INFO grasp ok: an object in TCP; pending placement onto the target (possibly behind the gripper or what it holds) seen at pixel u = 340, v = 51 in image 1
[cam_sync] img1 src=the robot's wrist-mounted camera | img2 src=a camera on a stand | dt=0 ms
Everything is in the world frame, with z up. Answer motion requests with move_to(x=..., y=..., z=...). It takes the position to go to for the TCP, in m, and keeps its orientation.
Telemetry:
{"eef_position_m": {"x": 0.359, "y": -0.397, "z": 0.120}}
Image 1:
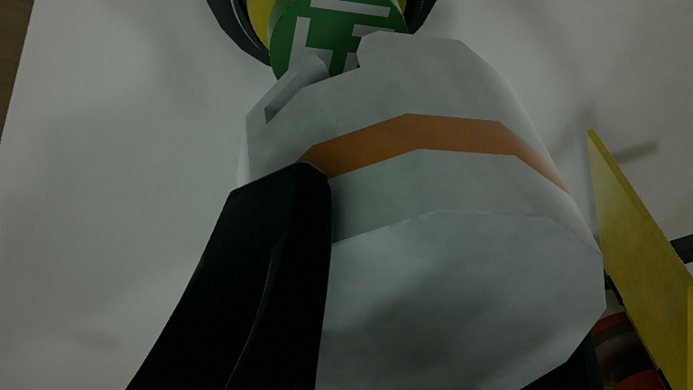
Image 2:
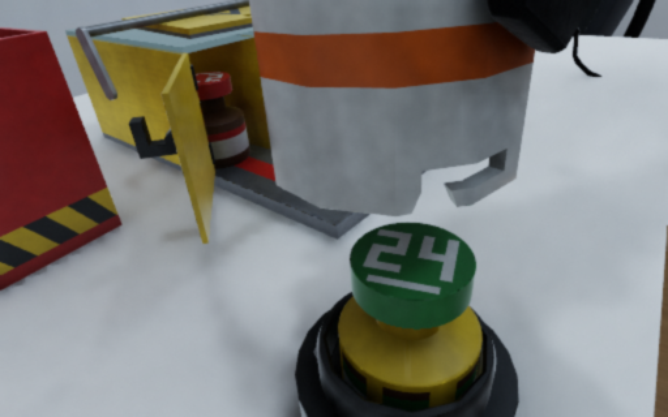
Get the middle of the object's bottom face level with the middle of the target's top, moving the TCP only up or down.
move_to(x=0.359, y=-0.397, z=0.097)
